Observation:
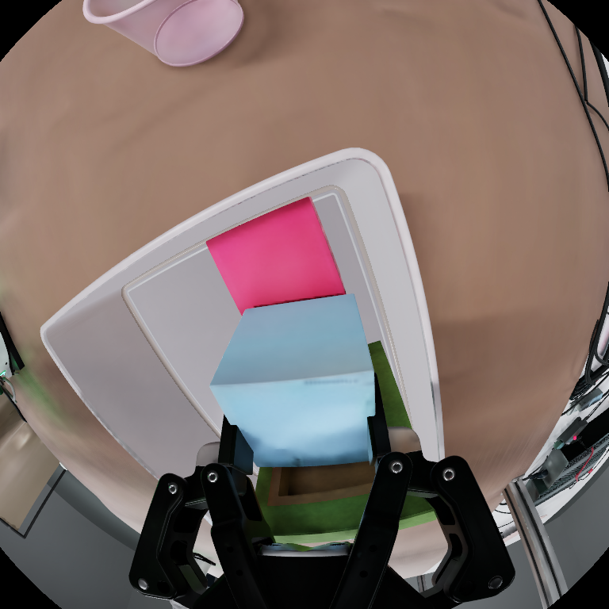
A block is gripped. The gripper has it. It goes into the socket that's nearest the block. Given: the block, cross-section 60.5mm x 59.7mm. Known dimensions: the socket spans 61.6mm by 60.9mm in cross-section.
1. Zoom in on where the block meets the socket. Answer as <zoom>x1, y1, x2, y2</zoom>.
<zoom>190, 240, 450, 500</zoom>
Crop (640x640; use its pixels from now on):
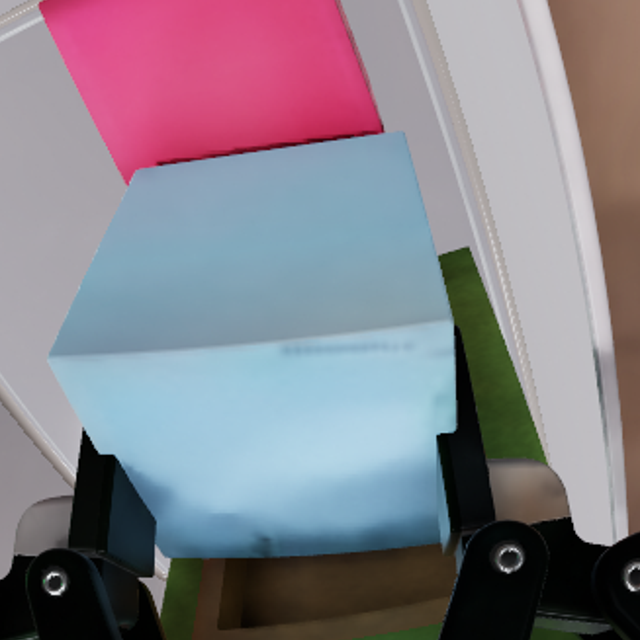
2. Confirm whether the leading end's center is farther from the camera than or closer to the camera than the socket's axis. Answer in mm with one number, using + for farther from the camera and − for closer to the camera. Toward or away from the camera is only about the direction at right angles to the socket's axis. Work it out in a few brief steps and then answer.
Leading end at (309, 443), socket at (344, 508)
Gap along the axis ≈ 22.0 mm
Pushed straight in, it lands at (337, 497)
Its miss has a component of 12.7 px farther from the camera
Scale that way ≈ 2.99 px/mm
Offset = 12.7 / 2.99 = 4.2 mm
=> 4.2
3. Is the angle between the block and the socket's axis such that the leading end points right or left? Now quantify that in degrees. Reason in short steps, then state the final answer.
Leading end at (309, 443)
50 mm back along its center line: (266, 275)
If it were straight, that would be at (223, 273)
The difference has a component of 36.6 px right
At about 5.37 px/mm, that's 36.6 / 5.37 = 6.8 mm
Its rear end leans asin(6.8 / 50) = 8° that way, so its leading end points left
=> 8° left
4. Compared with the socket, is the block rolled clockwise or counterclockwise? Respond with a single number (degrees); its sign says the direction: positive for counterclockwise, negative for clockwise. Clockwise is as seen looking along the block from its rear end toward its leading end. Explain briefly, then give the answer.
Across its leading end, its midline runs from (184, 450) to (440, 428)
Matched to the socket, that would run from (184, 453) to (439, 426)
So it's rolled about 1° clockwise
=> -1
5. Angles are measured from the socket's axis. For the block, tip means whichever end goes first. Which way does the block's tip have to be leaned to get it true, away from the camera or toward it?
Toward
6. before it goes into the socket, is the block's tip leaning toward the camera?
no
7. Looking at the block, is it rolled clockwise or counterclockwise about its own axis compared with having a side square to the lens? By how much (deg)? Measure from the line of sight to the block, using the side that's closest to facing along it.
12° clockwise
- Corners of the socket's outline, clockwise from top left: (240, 443), (447, 393), (487, 587), (216, 630)
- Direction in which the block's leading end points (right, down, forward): [0.18, 0.88, 0.44]
